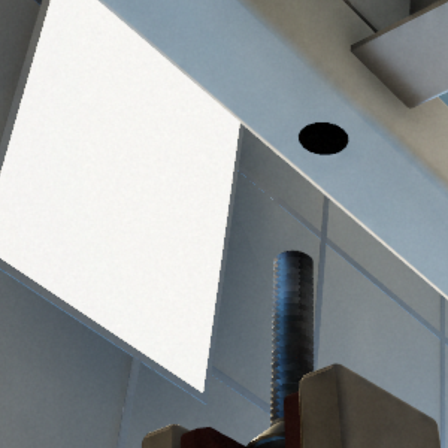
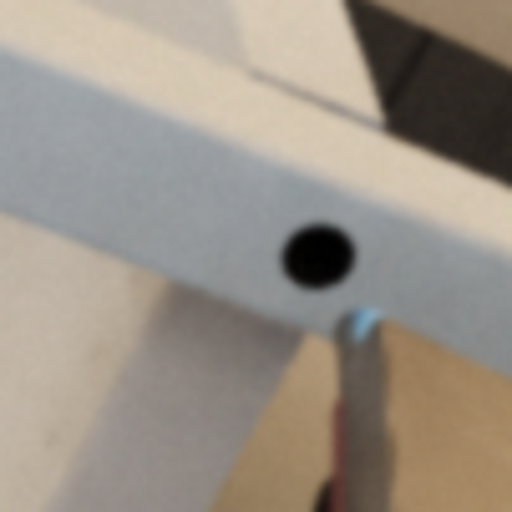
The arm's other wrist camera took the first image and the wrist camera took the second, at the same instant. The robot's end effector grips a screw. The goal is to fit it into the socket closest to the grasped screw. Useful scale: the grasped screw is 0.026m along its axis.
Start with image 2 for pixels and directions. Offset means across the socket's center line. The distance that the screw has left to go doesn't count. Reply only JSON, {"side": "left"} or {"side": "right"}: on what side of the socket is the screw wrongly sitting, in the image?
{"side": "right"}
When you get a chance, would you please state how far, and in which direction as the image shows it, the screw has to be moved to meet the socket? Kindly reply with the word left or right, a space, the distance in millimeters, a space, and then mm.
left 2 mm
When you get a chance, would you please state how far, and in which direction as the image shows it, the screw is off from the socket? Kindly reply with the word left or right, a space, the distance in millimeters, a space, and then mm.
right 2 mm
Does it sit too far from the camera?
No.
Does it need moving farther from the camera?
Yes.
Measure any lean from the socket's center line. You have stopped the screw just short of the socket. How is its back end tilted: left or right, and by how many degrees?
Left, 5°
